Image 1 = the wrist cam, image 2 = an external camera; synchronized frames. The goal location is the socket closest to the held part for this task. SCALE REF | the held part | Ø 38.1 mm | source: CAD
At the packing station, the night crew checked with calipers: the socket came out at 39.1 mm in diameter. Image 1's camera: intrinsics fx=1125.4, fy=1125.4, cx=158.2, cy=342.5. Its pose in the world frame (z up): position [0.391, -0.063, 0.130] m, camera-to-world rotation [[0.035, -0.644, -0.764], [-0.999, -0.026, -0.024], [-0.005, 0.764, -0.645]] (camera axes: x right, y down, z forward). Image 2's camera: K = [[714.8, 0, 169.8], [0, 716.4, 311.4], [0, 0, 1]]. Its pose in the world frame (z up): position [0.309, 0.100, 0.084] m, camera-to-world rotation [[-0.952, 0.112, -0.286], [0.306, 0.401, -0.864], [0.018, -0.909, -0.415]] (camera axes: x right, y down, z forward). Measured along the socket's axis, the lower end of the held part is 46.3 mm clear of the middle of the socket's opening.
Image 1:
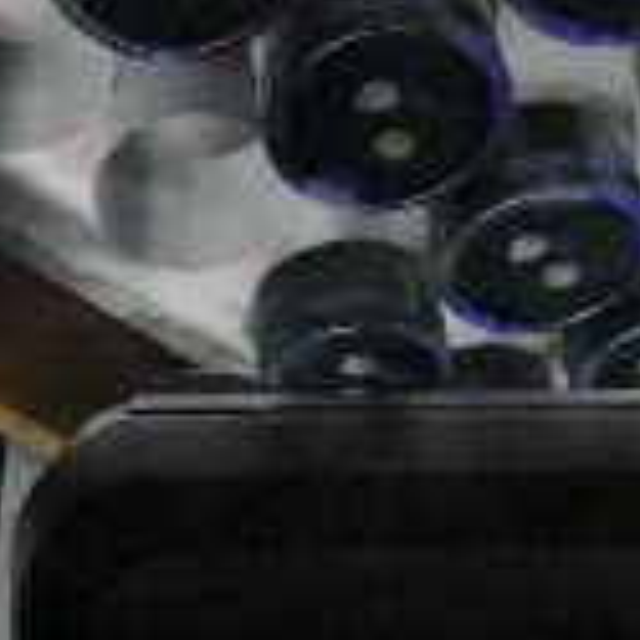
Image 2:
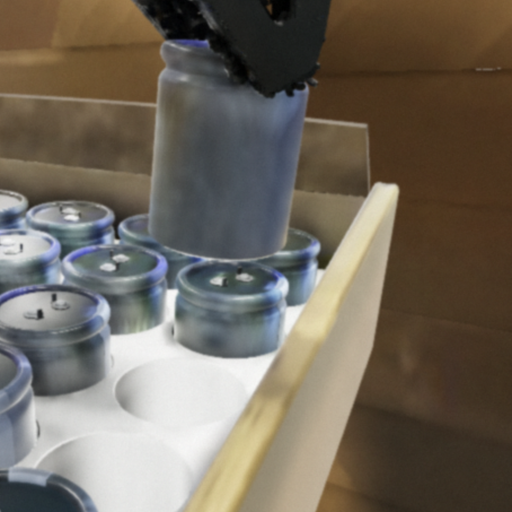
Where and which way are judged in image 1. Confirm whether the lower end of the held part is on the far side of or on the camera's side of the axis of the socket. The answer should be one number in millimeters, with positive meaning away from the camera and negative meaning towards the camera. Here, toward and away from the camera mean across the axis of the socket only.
+9.8

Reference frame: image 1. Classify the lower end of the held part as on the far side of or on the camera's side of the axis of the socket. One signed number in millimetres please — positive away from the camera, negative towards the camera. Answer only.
+9.8

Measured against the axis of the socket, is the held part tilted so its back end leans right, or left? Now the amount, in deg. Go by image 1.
1° left

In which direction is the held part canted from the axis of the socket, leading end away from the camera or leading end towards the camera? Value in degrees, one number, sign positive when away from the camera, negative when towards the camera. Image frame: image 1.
-4

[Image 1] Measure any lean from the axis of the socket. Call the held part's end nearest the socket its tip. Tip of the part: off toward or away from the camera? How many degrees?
Toward, 4°
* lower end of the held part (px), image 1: (204, 432)
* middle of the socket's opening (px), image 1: (197, 200)
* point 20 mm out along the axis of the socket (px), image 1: (199, 278)
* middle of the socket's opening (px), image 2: (180, 389)
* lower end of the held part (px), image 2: (216, 238)
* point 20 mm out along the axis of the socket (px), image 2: (181, 328)
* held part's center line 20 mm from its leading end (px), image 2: (224, 166)
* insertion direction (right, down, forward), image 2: [-0.02, 0.91, 0.42]
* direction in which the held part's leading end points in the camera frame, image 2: [-0.08, 0.91, 0.40]
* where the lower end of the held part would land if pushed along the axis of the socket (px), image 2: (209, 383)
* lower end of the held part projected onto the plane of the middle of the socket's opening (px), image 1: (199, 237)
